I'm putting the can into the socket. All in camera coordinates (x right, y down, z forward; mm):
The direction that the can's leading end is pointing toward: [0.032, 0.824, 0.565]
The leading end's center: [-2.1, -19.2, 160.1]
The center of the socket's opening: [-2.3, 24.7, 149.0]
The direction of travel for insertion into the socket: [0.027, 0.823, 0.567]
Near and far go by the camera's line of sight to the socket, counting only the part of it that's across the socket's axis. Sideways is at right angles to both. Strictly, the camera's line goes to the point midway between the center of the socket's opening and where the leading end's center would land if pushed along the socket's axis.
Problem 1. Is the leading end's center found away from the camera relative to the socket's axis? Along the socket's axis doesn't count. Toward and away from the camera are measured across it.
Yes
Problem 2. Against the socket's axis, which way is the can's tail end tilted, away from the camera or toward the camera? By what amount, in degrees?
0 degrees
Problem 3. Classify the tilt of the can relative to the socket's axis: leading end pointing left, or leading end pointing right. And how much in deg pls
0 degrees
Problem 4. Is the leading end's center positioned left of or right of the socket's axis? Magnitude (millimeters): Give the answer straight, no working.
Right, 2.3 mm
